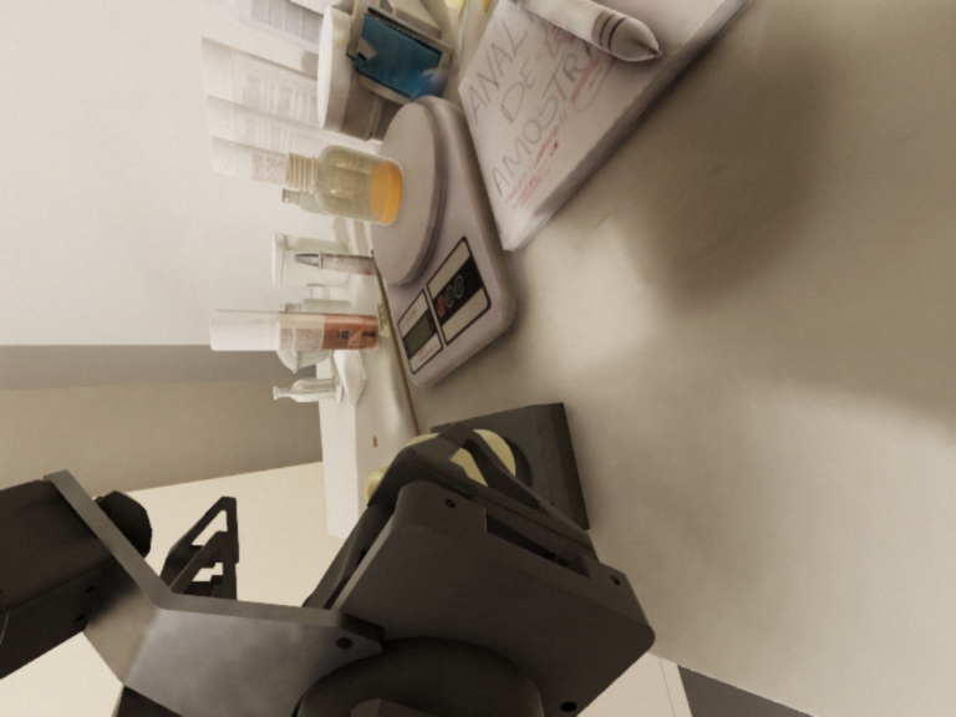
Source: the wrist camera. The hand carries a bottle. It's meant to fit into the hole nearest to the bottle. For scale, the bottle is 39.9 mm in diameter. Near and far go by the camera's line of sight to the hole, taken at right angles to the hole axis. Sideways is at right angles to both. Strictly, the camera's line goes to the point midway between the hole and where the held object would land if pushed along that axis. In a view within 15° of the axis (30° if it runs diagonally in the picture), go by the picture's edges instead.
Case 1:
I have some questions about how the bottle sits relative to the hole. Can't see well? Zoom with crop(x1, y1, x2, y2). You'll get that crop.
crop(410, 380, 600, 570)
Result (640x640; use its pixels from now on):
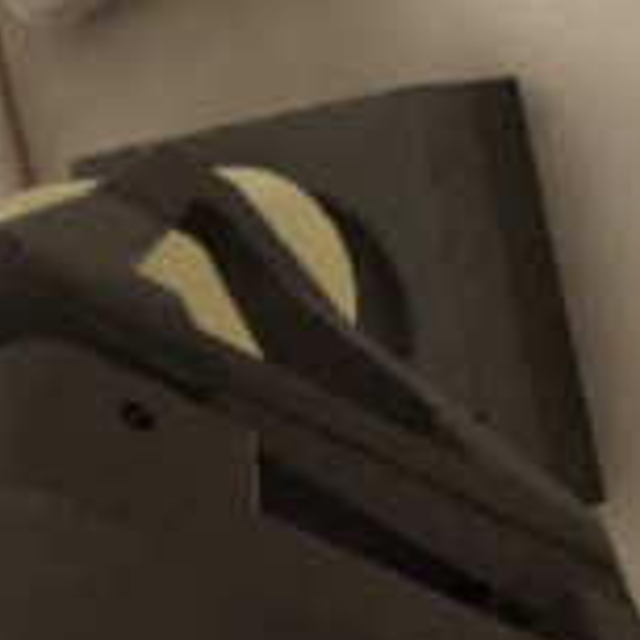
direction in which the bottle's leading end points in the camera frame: [0.57, 0.10, 0.82]
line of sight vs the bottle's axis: 35°
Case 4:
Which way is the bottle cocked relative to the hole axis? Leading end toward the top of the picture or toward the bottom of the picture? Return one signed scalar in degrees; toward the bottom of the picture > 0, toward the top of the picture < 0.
1
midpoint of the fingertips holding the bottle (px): (116, 279)
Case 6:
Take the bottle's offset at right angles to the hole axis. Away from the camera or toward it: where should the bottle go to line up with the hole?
Toward it
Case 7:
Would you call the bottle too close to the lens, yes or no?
No
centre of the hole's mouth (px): (289, 325)
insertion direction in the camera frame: [0.57, 0.08, 0.82]
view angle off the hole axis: 34°
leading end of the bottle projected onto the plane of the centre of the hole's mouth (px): (270, 287)
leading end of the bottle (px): (252, 292)
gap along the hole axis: 5 mm
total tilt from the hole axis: 2°
